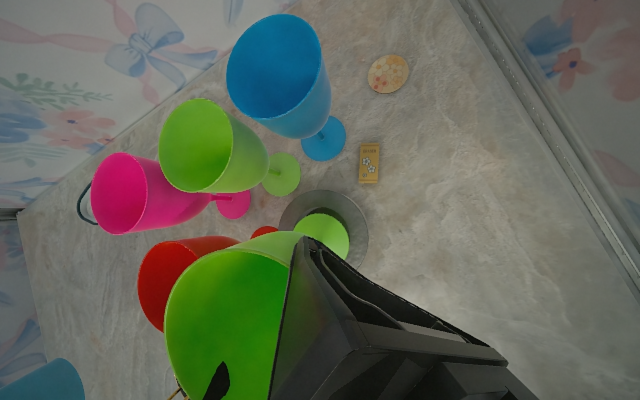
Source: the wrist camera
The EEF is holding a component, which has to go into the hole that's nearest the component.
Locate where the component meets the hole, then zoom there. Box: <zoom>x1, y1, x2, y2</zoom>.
<zoom>200, 170, 430, 400</zoom>
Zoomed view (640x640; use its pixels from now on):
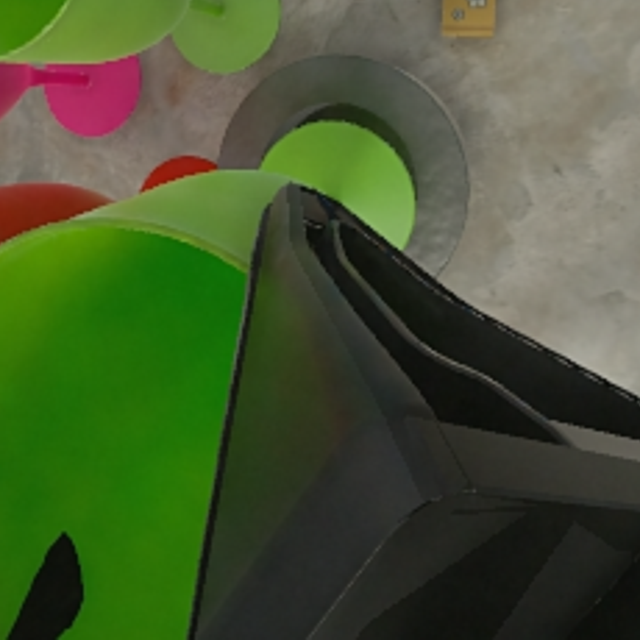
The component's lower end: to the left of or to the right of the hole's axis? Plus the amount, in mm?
Right, 4 mm
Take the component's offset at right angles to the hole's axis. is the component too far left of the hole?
no
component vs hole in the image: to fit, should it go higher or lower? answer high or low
high
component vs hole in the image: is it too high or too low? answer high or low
low
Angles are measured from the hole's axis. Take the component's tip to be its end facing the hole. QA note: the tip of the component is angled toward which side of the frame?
Left
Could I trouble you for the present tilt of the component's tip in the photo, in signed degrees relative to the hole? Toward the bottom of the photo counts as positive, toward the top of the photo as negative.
-4.1°
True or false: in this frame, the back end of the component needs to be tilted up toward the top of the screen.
True
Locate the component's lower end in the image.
(332, 202)
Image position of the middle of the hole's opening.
(334, 184)
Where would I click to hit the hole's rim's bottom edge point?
(334, 267)
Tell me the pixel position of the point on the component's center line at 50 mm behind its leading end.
(305, 238)
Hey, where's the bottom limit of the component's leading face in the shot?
(333, 283)
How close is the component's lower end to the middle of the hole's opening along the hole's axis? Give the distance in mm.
Can't tell exactly from this far: about 13 to 41 mm. A closer look would help.
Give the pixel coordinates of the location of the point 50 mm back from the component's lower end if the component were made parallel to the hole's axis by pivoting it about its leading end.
(296, 228)
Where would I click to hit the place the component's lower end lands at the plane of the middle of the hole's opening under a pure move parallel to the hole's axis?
(342, 195)
